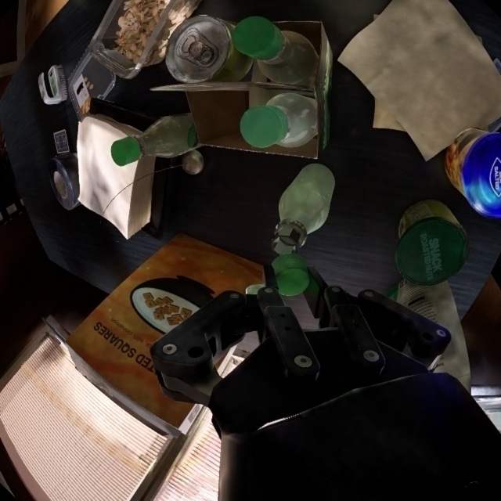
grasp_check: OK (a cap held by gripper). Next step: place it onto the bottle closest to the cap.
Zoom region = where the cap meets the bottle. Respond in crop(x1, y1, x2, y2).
crop(240, 220, 340, 320)
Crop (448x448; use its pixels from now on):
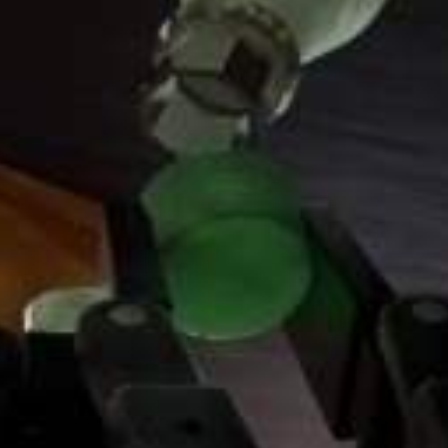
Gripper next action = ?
Tilt the cap's rear end 21.8° to the left and 10.9° further from the camera, pivoting on its leading end. Move the cap 8 mm to the left and 11 mm nearer to the camera. Then slide it straight on.
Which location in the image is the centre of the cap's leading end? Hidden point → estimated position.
[214, 209]
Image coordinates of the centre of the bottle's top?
[198, 120]
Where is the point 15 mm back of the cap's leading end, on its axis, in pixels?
[229, 267]
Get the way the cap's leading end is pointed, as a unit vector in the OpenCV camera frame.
[-0.03, -0.53, 0.85]
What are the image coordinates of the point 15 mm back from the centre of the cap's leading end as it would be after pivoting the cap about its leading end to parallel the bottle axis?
[188, 268]
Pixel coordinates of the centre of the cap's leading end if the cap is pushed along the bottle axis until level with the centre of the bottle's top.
[222, 190]
